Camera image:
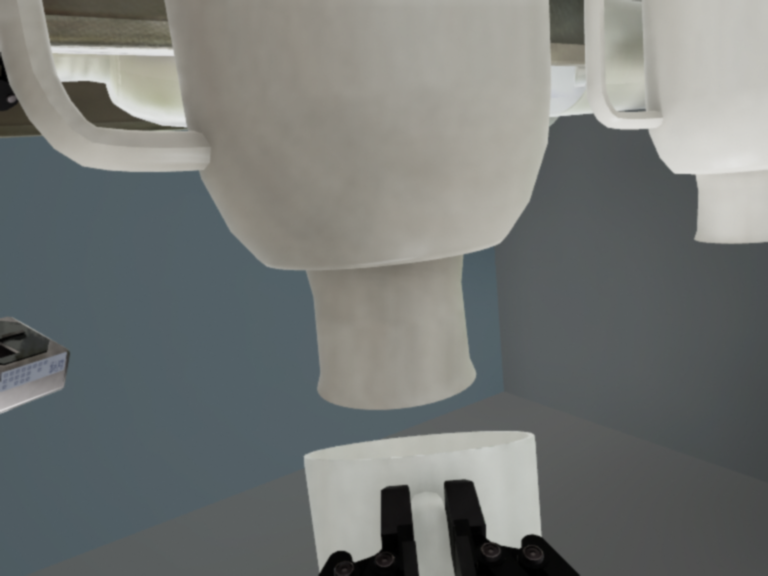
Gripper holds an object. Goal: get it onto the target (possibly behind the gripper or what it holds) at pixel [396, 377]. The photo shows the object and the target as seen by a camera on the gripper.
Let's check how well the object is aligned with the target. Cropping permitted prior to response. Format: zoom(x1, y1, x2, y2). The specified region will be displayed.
zoom(300, 206, 670, 576)
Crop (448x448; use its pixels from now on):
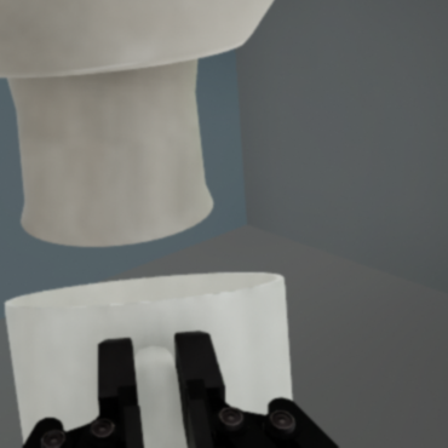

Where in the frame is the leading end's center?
(143, 288)

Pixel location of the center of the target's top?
(116, 208)

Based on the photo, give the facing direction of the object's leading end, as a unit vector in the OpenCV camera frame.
[-0.09, -0.98, 0.18]

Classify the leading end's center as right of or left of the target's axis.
Right

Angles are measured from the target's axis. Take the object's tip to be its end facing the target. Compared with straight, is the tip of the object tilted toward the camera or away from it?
The tip is tilted 21° away from the camera.

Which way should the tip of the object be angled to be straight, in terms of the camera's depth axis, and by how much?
Toward the camera, 21°

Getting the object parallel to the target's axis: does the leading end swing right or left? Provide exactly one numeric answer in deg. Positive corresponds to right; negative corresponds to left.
0
